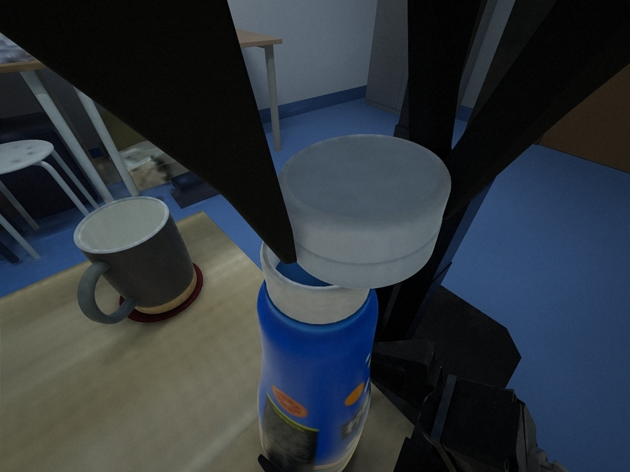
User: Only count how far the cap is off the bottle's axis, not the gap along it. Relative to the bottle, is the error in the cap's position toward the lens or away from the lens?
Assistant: Away from the lens
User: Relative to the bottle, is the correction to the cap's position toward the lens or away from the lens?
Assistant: Toward the lens
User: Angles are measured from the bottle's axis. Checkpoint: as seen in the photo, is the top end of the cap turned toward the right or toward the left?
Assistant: left
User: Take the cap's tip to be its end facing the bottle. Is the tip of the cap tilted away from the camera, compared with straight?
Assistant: Yes
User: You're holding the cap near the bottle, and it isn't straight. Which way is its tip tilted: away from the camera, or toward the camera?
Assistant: away
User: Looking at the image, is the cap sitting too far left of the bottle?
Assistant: No
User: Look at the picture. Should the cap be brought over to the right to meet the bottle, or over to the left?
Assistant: left
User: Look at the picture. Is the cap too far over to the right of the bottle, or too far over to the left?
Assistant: right
